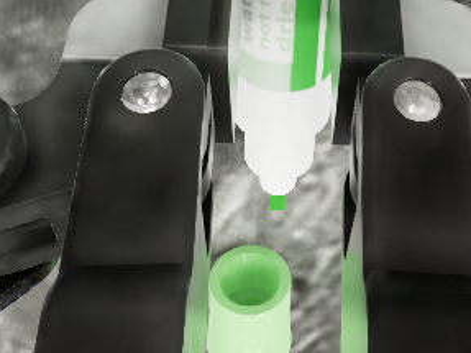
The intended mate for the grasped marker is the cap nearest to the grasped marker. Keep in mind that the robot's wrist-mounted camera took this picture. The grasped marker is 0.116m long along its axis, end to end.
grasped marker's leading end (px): [277, 204]
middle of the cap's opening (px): [250, 278]
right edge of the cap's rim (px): [281, 279]
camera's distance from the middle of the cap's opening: 18.6 cm
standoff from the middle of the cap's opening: 28.7 mm
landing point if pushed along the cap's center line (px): [273, 299]
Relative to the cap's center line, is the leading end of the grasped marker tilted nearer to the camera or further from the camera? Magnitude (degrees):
0 deg
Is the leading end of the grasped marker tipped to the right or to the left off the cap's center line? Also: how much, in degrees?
0 deg
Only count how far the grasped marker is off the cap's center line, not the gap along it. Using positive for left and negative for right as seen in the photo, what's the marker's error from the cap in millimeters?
-4.9 mm
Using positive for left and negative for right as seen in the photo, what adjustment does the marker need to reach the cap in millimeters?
+4.9 mm
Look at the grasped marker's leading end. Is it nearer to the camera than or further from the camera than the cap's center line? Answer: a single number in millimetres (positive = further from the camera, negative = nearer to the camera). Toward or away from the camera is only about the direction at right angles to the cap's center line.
-4.9
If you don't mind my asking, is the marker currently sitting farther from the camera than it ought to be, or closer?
closer
